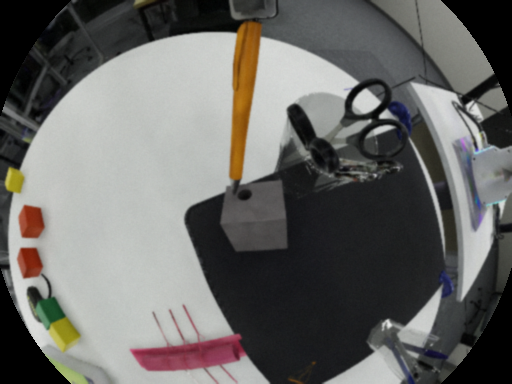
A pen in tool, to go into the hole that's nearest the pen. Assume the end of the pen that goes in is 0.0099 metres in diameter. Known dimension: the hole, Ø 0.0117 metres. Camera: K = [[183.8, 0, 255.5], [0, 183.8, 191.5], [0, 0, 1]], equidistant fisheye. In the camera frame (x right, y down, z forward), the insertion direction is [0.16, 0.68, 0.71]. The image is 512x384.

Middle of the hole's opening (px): x=244, y=194
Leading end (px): x=234, y=193
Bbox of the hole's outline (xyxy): [237, 189, 252, 200]
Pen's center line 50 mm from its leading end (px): x=238, y=136
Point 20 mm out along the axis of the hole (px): x=239, y=176
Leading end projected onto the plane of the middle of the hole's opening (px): x=234, y=194
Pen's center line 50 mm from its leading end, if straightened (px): x=216, y=140

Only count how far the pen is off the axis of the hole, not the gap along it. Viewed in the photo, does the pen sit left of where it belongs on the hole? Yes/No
Yes

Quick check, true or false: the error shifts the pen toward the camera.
False

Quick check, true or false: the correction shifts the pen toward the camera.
True

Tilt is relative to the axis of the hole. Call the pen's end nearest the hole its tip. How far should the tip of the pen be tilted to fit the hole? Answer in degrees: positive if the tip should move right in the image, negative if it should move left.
+17°

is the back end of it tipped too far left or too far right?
right
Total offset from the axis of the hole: 9 mm
